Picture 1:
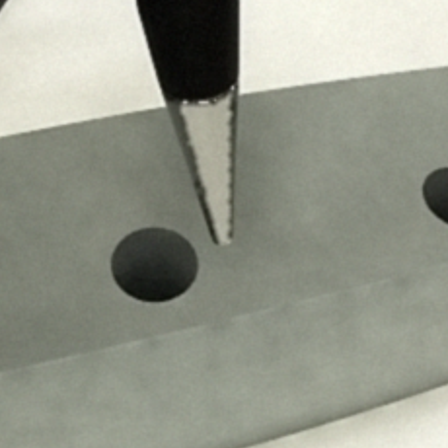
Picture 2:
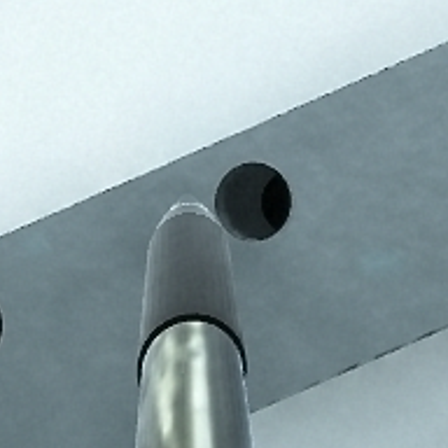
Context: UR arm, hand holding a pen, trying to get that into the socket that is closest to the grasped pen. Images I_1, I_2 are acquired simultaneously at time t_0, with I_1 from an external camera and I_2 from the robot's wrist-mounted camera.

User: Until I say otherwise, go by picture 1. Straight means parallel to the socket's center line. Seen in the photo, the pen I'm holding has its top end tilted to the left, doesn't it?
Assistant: Yes

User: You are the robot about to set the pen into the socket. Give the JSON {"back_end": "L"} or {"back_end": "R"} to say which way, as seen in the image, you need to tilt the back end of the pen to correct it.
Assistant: {"back_end": "R"}

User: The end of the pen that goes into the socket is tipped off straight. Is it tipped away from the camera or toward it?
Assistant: toward

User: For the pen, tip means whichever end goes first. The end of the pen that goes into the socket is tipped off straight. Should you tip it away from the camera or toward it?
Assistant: away

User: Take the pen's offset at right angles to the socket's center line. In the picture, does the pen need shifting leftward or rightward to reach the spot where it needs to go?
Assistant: It needs shifting leftward.
